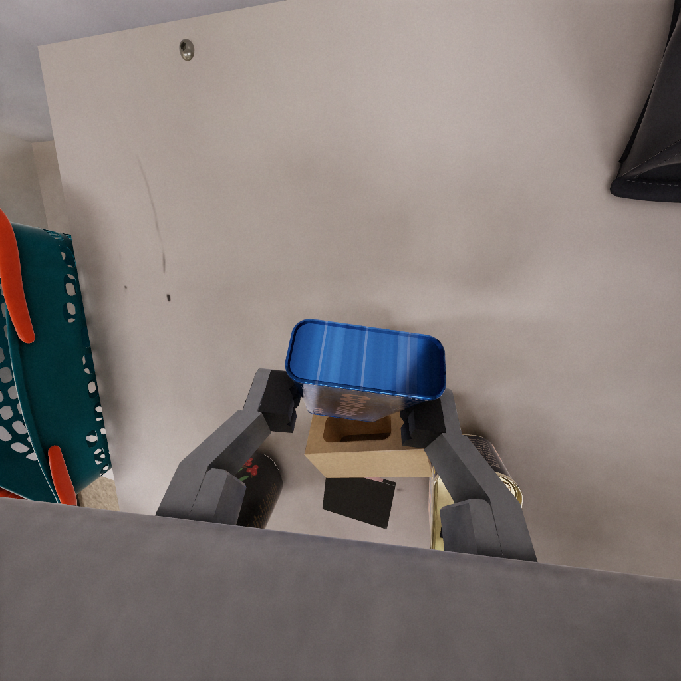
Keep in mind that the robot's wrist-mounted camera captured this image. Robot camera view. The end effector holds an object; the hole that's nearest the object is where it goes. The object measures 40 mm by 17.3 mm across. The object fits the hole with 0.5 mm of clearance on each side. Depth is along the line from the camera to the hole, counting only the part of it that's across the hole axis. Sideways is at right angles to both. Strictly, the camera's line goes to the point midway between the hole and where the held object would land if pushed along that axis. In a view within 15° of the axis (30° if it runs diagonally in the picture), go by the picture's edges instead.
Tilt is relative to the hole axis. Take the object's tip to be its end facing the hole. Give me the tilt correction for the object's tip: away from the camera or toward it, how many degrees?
Toward the camera, 35°
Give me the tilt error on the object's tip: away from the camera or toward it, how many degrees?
Away from the camera, 35°
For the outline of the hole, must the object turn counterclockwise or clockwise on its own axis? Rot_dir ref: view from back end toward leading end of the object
Counterclockwise
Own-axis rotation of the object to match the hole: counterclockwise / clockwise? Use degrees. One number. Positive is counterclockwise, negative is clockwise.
4
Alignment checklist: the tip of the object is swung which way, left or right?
left
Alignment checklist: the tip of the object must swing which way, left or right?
right
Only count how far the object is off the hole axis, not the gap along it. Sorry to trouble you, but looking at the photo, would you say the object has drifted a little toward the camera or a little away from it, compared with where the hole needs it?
away
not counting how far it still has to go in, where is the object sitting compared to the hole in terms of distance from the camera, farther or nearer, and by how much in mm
farther, 2 mm
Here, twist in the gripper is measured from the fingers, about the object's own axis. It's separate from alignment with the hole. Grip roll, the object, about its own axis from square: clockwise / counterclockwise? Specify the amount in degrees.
Clockwise, 1°
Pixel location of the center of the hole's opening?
(356, 426)
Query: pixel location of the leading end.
(344, 401)
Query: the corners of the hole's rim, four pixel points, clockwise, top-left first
(326, 415), (390, 409), (391, 439), (321, 442)
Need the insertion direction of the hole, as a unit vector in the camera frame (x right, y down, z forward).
[0.33, 0.72, 0.61]
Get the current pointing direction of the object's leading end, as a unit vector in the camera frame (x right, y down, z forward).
[-0.06, 0.37, 0.93]
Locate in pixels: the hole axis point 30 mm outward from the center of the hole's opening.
(339, 396)
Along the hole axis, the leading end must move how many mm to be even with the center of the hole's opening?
22 mm
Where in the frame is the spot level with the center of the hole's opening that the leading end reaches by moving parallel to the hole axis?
(356, 423)
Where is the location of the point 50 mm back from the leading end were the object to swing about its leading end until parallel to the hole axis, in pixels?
(305, 333)
